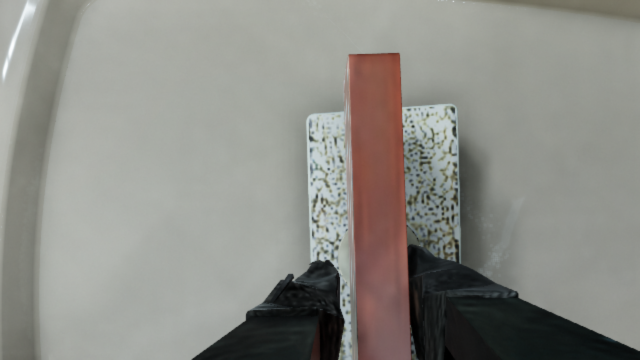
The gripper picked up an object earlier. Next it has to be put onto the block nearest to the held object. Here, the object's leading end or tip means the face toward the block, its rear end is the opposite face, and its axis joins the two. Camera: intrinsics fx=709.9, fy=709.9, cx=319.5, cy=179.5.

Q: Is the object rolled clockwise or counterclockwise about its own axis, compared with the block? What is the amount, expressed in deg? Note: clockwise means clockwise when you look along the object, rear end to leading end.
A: Counterclockwise, 1°

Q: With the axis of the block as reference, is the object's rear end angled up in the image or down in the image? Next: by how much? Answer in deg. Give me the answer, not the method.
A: 0°
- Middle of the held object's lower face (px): (370, 252)
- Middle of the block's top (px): (384, 252)
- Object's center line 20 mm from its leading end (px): (379, 254)
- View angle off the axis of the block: 6°
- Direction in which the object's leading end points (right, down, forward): [0.00, 0.08, 1.00]
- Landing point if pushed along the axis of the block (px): (365, 251)
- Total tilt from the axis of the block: 0°
